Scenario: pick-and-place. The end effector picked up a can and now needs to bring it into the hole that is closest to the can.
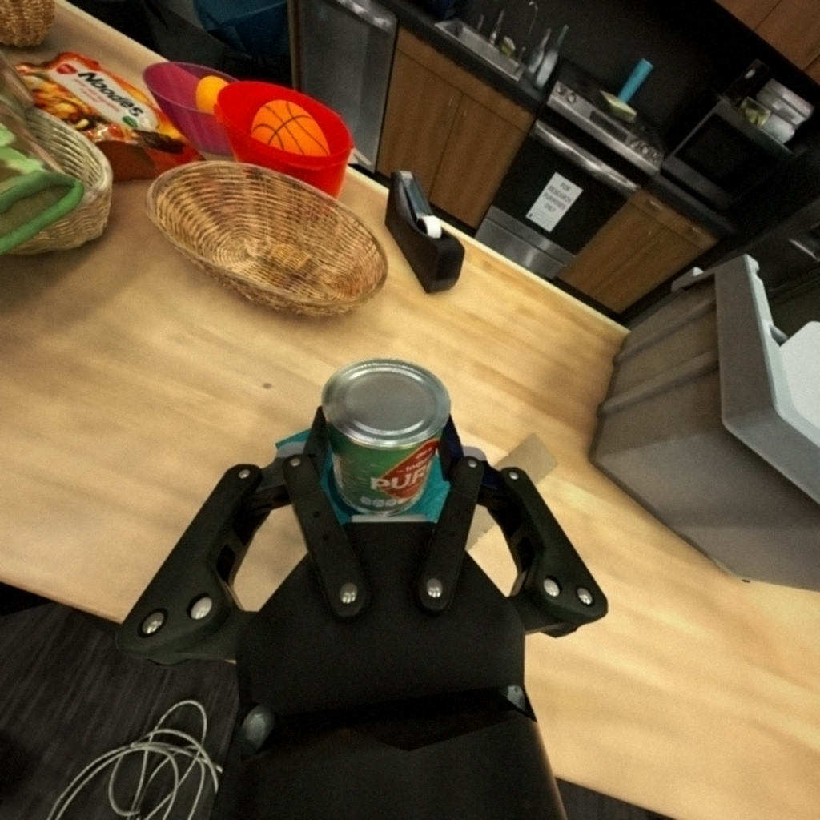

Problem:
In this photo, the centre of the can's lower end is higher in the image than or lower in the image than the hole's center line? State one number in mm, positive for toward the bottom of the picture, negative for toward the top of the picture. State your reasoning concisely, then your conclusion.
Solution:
Leading end at (381,470), hole at (373,474)
Gap along the axis ≈ 14.2 mm
Pushed straight in, it lands at (378,474)
Its miss has a component of 0.3 px toward the top of the picture
Scale that way ≈ 1.31 px/mm
Offset = 0.3 / 1.31 = 0.2 mm
Final answer: -0.2

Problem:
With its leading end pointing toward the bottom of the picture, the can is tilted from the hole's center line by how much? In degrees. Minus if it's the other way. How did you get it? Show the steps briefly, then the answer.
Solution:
Leading end at (381,470)
50 mm back along its center line: (385,426)
If it were straight, that would be at (399,454)
The difference has a component of 28.4 px toward the top of the picture
At about 1.65 px/mm, that's 28.4 / 1.65 = 17.2 mm
Its back end leans asin(17.2 / 50) = 20° that way, so its leading end points toward the bottom of the picture
Final answer: 20

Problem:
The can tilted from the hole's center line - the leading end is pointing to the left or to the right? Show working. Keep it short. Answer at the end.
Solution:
Leading end at (381,470)
50 mm back along its center line: (385,426)
If it were straight, that would be at (399,454)
The difference has a component of 13.2 px to the left
At about 1.68 px/mm, that's 13.2 / 1.68 = 7.9 mm
Its back end leans asin(7.9 / 50) = 9° that way, so its leading end points to the right
Final answer: Right
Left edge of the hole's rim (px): (327,471)
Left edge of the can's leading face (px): (334,472)
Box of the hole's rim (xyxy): [327, 432, 415, 522]
